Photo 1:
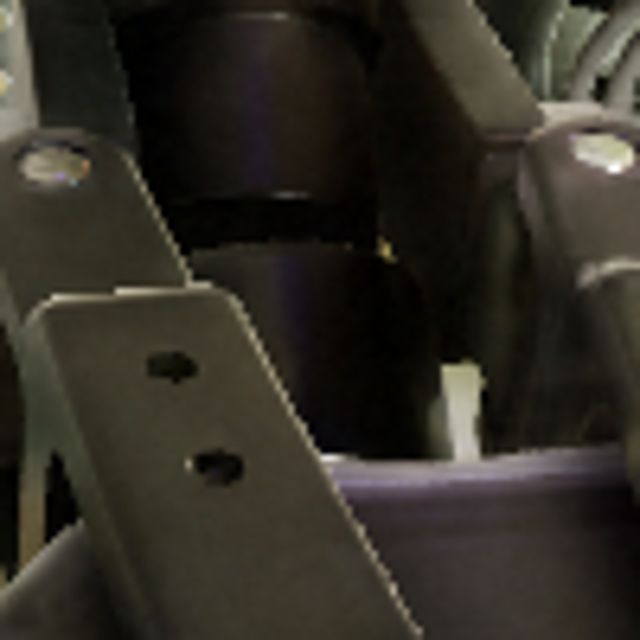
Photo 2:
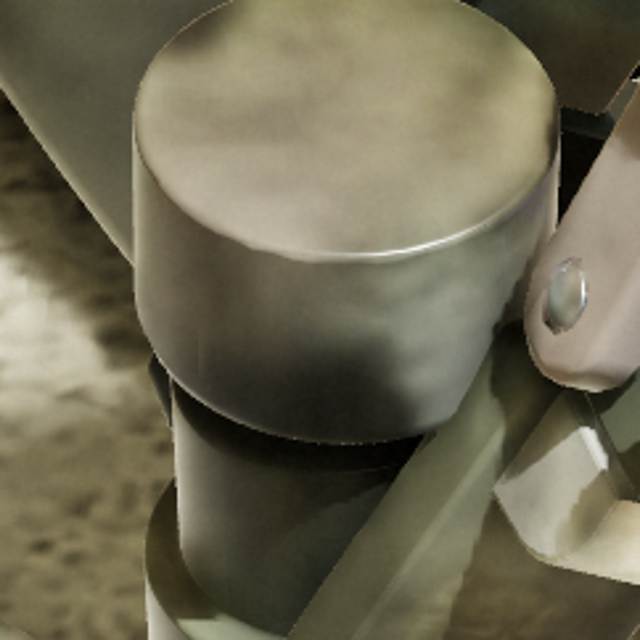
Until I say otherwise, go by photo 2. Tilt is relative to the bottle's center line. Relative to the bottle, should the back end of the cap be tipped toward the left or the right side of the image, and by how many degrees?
Toward the left side, 2.4 degrees
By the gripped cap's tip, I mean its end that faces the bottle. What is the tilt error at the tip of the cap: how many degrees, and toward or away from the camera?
1.8° away from the camera
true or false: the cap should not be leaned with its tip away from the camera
true
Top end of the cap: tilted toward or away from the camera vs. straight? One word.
toward
